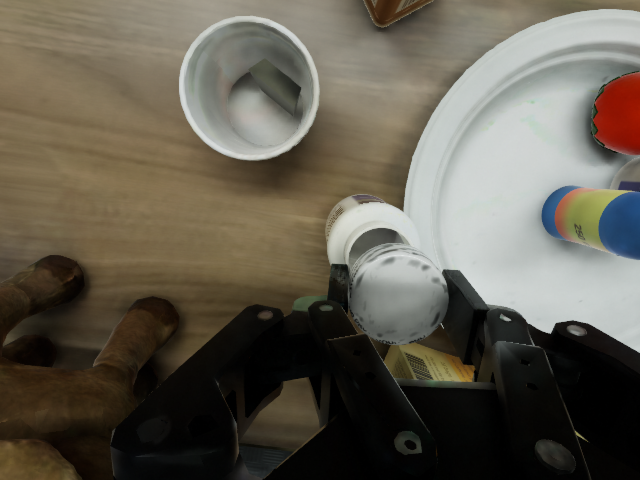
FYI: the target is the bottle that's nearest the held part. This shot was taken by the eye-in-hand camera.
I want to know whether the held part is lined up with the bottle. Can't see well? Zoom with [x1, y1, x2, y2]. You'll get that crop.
[300, 190, 480, 370]
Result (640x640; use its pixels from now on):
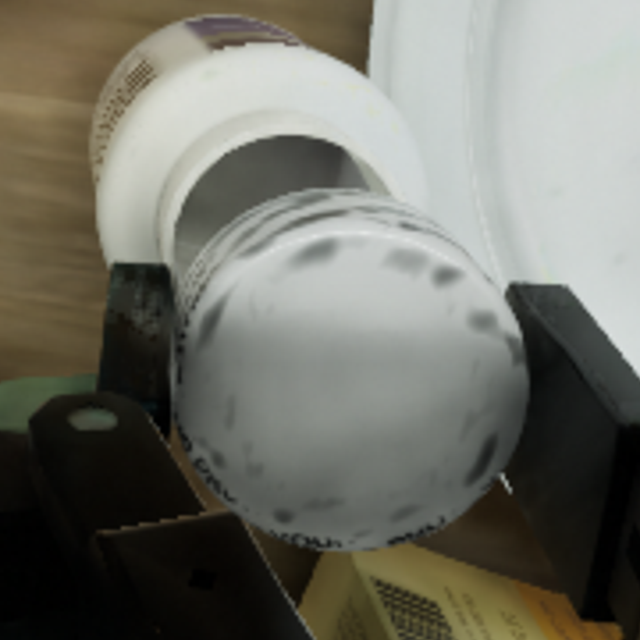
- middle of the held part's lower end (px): [329, 339]
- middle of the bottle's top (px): [287, 248]
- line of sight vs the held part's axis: 21.1 deg
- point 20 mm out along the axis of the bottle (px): [316, 292]
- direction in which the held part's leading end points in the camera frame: [0.05, -0.23, 0.97]
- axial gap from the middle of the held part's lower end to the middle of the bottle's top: 5.4 mm
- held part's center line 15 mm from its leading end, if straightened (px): [354, 380]
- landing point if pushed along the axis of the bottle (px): [321, 326]
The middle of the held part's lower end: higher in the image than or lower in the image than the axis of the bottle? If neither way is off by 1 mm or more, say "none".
lower
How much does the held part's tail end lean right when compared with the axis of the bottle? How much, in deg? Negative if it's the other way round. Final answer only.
-2.8
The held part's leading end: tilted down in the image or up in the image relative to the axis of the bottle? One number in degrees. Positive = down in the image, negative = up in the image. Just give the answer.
-2.4
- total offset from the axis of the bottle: 10.9 mm
